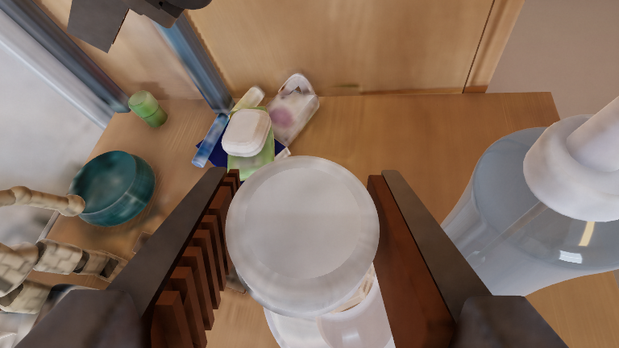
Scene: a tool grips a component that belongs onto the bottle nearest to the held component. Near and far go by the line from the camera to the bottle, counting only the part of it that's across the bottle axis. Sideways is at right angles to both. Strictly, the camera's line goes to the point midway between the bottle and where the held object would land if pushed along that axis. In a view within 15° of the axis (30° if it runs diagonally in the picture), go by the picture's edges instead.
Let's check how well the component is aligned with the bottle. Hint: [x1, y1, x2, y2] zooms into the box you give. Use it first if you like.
[170, 88, 430, 348]
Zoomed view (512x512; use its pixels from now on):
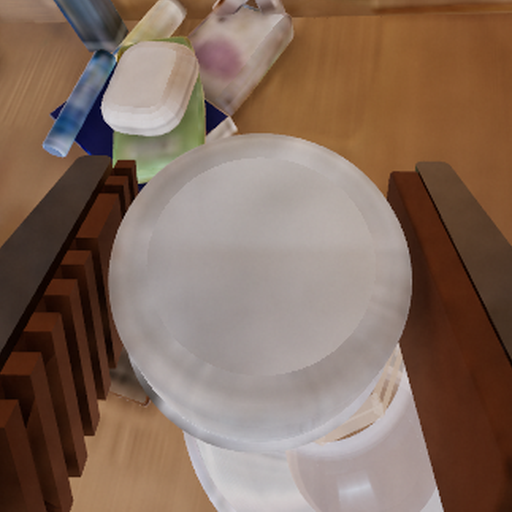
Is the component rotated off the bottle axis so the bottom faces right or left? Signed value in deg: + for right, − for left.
-10
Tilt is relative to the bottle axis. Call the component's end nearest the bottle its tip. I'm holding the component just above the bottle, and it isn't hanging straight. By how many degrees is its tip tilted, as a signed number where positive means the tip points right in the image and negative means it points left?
-10°
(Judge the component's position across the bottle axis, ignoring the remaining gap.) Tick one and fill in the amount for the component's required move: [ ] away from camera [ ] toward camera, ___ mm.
Toward camera, 2.3 mm
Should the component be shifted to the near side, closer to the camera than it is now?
Yes
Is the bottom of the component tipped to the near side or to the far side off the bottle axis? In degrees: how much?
7 deg to the far side
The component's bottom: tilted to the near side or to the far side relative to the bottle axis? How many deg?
7 deg to the far side
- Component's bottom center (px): x=259, y=307
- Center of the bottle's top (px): x=308, y=332
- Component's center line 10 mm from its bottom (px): x=260, y=280
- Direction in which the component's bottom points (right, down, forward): [-0.03, 0.48, 0.88]
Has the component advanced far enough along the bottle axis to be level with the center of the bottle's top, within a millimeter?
No
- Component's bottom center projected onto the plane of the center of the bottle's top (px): x=276, y=332
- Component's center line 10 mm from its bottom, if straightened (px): x=240, y=278
